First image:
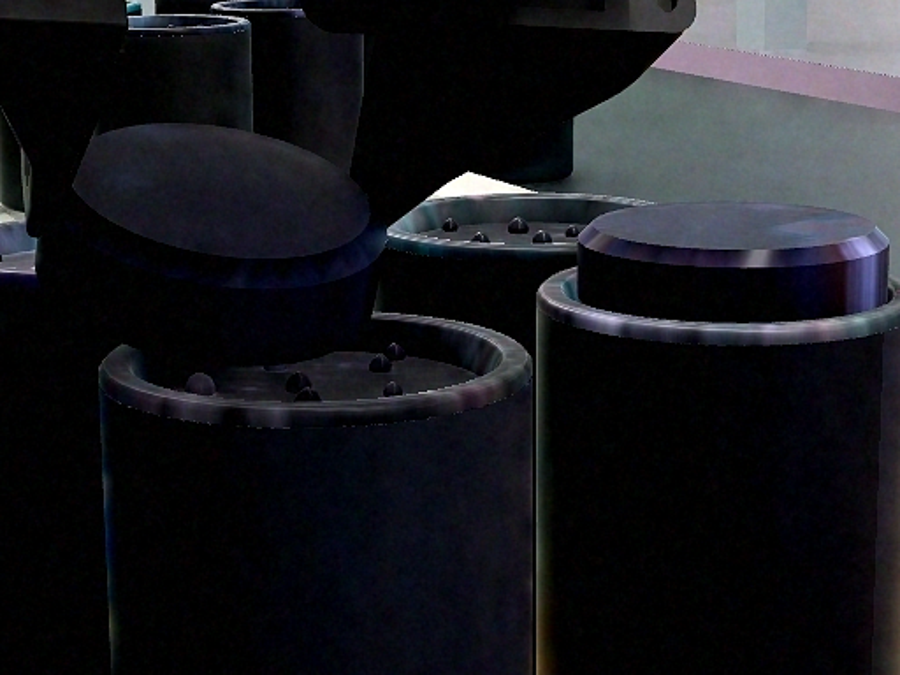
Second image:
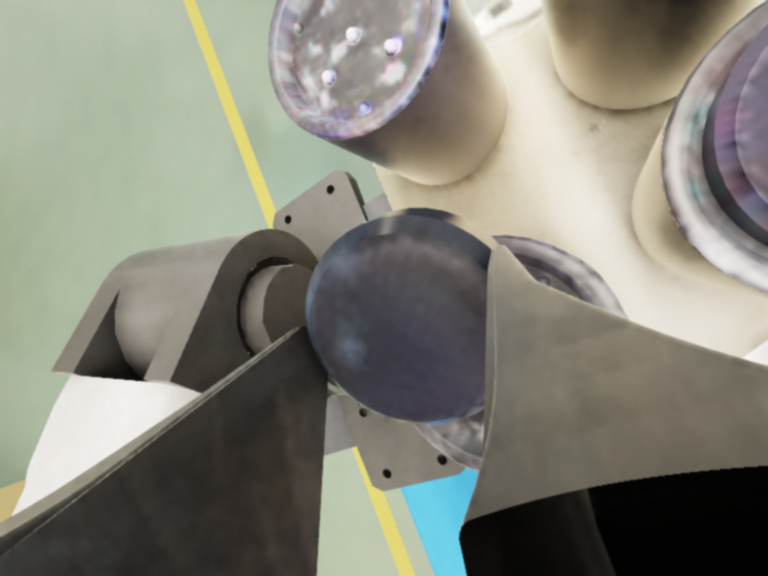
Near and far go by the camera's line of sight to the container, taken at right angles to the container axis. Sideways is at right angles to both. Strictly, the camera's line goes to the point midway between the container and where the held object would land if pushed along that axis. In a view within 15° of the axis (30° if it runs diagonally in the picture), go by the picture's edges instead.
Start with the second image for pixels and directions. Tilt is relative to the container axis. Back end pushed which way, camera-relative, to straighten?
Away from the camera.
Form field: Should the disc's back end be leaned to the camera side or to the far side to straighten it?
The back end should be leaned 3° to the far side.
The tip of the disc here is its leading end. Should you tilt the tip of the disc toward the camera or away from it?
toward
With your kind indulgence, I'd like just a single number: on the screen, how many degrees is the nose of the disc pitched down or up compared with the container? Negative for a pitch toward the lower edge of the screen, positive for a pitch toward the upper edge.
+19°
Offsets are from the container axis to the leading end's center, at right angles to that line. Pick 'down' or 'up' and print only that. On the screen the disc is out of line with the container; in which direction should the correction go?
down
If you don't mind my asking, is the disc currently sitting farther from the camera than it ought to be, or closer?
farther
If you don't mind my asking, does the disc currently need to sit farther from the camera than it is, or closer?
closer
